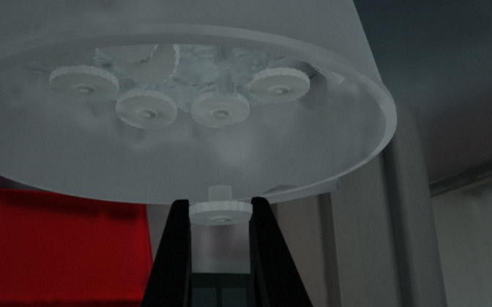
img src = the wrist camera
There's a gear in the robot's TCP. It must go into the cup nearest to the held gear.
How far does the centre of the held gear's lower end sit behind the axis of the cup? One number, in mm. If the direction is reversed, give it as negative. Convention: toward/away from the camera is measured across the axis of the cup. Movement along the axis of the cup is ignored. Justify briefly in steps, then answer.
Leading end at (220, 188), cup at (184, 149)
Gap along the axis ≈ 7.3 mm
Pushed straight in, it lands at (219, 158)
Its miss has a component of 8.7 px away from the viewer
Scale that way ≈ 1.52 px/mm
Offset = 8.7 / 1.52 = 5.7 mm
Answer: 5.7
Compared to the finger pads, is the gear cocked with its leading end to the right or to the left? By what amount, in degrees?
0 degrees
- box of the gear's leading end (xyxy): [208, 185, 231, 191]
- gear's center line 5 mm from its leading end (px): (220, 209)
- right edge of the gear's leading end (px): (231, 187)
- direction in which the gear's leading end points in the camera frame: [-0.06, -0.96, 0.28]
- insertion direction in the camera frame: [-0.06, -0.95, 0.30]
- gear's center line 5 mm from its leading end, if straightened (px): (220, 209)
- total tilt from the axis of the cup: 1 degree
